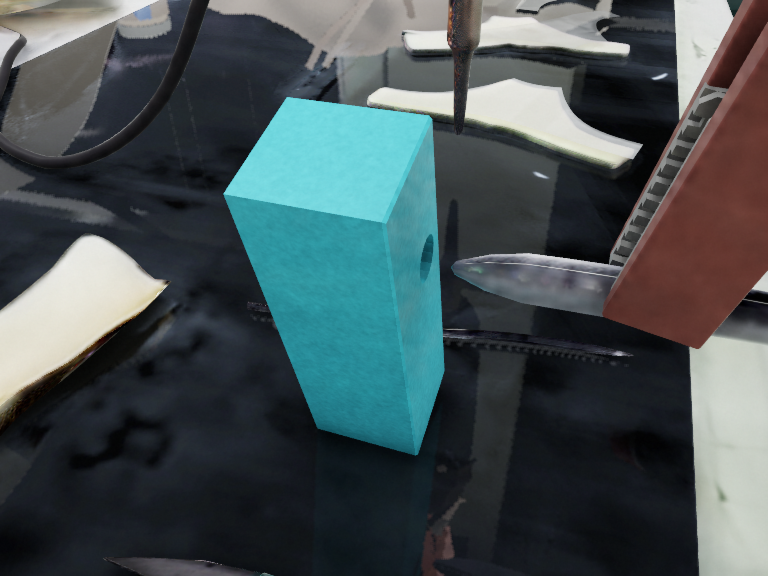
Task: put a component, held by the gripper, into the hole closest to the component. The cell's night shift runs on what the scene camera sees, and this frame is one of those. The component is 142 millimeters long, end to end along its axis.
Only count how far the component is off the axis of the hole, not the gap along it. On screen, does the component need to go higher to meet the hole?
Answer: Yes

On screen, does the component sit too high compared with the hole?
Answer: No

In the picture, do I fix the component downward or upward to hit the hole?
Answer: Fix it upward in the picture.

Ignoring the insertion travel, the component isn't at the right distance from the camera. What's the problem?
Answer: It's too far from the camera.

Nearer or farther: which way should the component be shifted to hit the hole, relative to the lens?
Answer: Nearer

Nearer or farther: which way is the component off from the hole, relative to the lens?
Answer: Farther
